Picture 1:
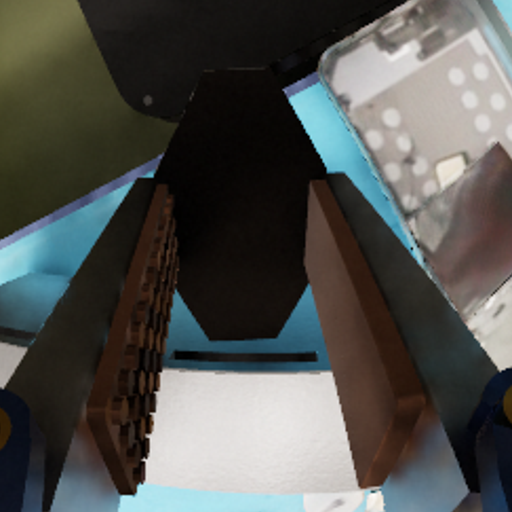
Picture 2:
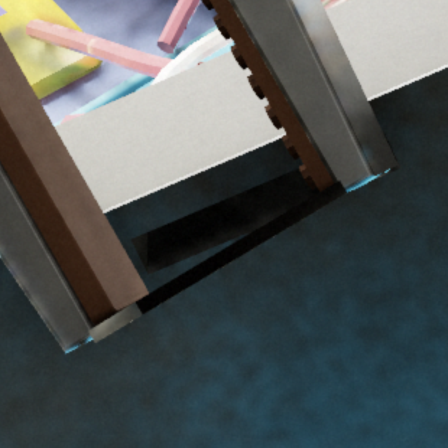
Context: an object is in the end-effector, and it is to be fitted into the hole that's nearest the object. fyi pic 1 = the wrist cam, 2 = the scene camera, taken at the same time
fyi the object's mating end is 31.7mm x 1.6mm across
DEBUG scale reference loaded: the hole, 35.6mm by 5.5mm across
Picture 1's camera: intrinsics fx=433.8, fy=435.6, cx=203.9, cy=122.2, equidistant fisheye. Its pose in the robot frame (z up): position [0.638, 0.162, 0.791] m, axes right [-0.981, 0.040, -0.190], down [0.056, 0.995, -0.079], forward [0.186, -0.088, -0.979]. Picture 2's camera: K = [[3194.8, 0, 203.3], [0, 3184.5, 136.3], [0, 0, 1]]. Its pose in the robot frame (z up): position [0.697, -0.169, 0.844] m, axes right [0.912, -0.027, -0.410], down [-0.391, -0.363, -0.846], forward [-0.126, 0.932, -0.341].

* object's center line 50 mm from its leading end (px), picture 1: x=239, y=142
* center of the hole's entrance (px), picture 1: x=243, y=357
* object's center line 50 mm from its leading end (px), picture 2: x=207, y=267
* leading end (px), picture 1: x=243, y=338
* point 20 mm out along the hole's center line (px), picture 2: x=272, y=266
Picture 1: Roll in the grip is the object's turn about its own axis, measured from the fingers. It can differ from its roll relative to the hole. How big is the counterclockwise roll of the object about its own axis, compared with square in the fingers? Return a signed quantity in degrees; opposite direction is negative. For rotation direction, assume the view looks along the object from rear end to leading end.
1.0
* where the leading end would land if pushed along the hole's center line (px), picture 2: x=271, y=216
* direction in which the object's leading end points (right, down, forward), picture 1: [0.05, 0.96, 0.28]
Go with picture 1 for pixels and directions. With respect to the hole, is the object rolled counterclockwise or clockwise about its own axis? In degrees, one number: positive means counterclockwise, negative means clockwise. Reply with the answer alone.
8.6
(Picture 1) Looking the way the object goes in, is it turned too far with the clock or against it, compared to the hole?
Against it
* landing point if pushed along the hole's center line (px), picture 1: x=243, y=354
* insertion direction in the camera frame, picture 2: [-0.03, -0.36, 0.93]
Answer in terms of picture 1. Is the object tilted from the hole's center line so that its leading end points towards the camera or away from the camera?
away
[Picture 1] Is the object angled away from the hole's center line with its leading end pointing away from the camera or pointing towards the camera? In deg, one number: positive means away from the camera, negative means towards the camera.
21.1
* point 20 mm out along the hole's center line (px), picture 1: x=241, y=280
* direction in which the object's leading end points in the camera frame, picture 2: [0.17, -0.06, 0.98]
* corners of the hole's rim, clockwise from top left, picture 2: x=130, y=239, x=384, y=132, x=400, y=168, x=148, y=274
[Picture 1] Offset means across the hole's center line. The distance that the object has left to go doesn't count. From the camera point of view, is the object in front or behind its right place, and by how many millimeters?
Behind, 1.9 mm
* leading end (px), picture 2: x=273, y=229
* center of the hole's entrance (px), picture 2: x=265, y=204
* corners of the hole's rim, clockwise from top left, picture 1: x=174, y=350, x=316, y=351, x=317, y=361, x=168, y=359
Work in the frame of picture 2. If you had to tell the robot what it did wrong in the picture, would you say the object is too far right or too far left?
I'd say it's too far right.
